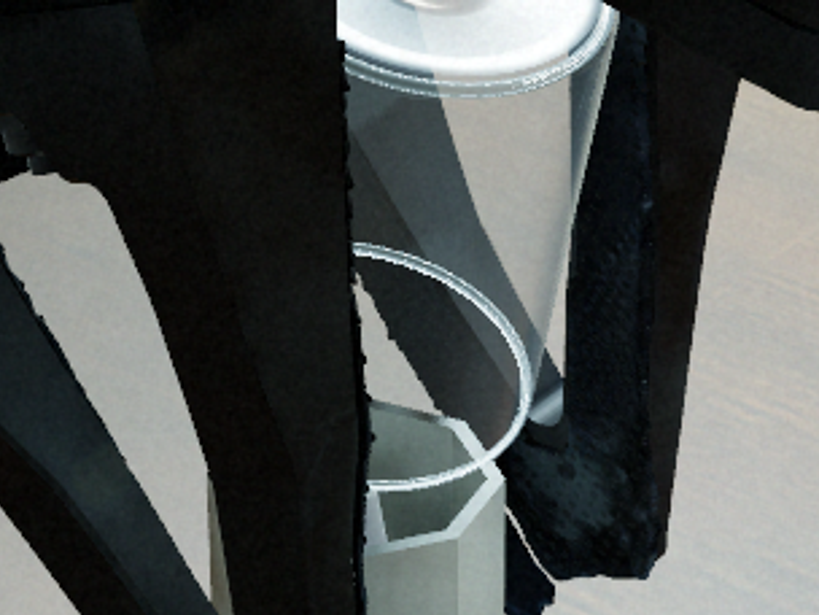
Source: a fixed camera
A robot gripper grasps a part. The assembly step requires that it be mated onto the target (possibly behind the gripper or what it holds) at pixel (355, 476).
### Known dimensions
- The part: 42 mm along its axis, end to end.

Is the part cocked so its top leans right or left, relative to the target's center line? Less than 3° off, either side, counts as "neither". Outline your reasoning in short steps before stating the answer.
Leading end at [352, 365]
30 mm back along its center line: [409, 87]
If it were straight, that would be at [347, 48]
The difference has a component of 60.9 px right
At about 12.46 px/mm, that's 60.9 / 12.46 = 4.9 mm
Its top leans asin(4.9 / 30) = 9° that way, so its leading end points left
So: right

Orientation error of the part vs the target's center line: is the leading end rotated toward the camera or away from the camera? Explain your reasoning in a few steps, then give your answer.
If it were straight, the part would be seen about 58° from end-on
It's seen about 49° from end-on
Its top leans 58 - 49 = 9° toward the camera, so its leading end points away from the camera
So: away

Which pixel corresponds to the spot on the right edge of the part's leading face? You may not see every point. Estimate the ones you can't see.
[532, 385]

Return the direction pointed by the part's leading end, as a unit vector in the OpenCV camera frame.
[-0.16, 0.70, 0.70]

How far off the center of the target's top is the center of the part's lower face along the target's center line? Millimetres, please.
11.6 mm

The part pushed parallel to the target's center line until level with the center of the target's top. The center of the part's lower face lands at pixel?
[353, 480]
